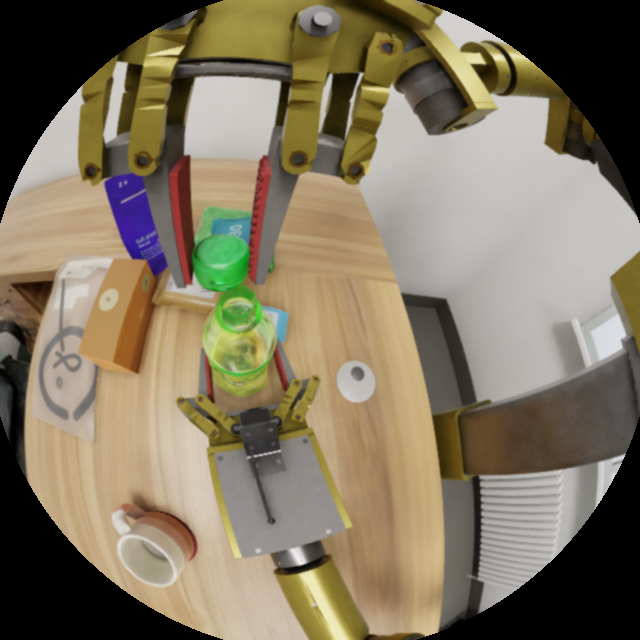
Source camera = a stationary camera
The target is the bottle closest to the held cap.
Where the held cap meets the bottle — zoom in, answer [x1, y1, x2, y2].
[150, 230, 270, 350]
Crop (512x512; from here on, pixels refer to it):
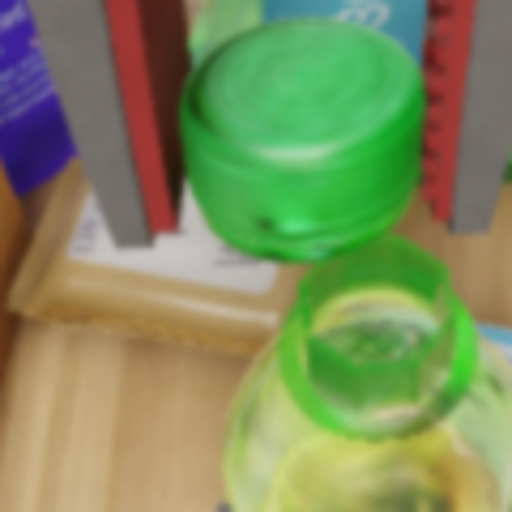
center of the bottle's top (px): [377, 301]
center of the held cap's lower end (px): [306, 185]
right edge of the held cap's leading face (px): [414, 180]
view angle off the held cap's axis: 48°
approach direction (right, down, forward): [-0.30, 0.44, 0.85]
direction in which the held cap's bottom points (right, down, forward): [-0.26, 0.60, 0.76]
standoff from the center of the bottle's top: 24 mm
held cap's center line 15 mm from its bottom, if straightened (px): [300, 105]
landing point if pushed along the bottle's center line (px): [315, 286]

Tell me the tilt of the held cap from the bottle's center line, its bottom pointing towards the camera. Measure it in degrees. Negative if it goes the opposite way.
10

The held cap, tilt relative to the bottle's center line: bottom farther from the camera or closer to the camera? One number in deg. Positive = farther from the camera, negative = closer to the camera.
-10

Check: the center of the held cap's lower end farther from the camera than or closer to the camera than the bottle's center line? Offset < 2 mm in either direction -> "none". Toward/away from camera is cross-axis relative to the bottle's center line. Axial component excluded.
farther

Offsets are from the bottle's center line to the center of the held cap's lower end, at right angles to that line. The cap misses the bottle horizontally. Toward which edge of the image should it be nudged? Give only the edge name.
right
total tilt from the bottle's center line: 10°
